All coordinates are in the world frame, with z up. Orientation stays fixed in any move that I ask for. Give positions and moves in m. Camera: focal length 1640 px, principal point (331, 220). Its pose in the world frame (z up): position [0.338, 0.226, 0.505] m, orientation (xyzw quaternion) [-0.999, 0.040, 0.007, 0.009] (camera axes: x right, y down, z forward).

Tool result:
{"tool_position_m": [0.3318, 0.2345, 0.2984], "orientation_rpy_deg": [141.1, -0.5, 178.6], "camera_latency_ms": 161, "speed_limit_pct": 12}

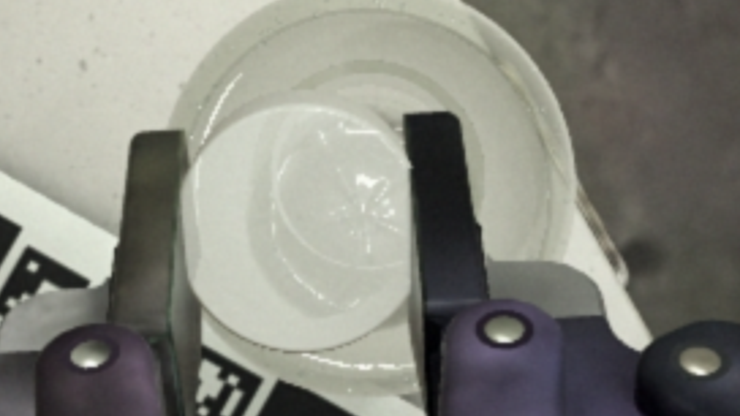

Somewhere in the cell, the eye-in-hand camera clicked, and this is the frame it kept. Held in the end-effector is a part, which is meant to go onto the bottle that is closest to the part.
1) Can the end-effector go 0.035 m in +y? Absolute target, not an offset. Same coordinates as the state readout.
[0.3318, 0.2695, 0.2984]
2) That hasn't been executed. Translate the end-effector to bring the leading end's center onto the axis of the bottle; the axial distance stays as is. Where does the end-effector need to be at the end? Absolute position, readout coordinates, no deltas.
[0.3406, 0.2386, 0.2984]
